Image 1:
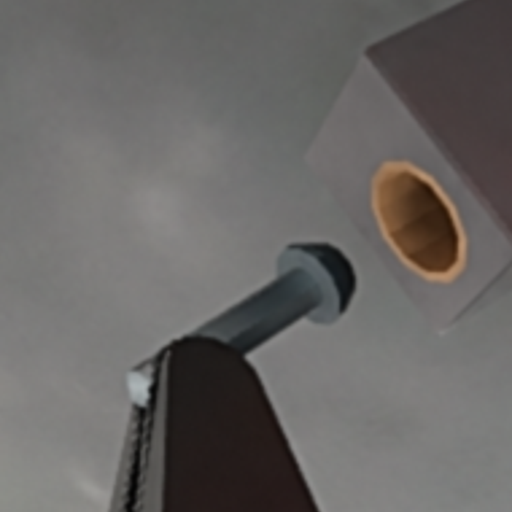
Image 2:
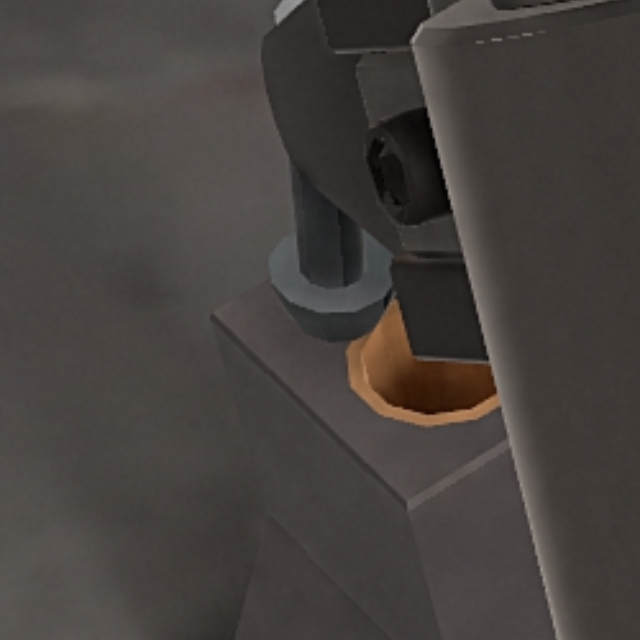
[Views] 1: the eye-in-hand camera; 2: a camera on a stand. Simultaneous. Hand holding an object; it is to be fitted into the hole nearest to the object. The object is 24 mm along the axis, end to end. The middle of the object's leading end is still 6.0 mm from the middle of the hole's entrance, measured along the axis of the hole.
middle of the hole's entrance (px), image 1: (417, 222)
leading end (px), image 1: (337, 267)
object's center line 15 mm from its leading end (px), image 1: (212, 348)
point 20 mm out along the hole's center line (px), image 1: (234, 329)
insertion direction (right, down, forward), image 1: [0.77, -0.47, 0.43]
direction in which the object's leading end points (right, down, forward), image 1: [0.69, -0.48, 0.54]
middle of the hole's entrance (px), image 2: (442, 354)
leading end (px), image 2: (337, 315)
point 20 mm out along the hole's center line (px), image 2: (378, 102)
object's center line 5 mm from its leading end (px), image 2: (331, 252)
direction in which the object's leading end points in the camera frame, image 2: [0.00, 0.69, 0.73]
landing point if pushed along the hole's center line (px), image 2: (357, 388)
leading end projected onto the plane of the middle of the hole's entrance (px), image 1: (386, 238)
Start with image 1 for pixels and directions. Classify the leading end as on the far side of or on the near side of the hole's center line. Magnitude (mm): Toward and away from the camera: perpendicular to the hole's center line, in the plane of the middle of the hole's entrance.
5.3 mm to the far side
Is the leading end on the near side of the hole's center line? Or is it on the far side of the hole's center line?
far side
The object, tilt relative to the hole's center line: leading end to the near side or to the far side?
far side
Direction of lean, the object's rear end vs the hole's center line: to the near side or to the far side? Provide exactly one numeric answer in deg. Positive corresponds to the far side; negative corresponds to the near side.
-7
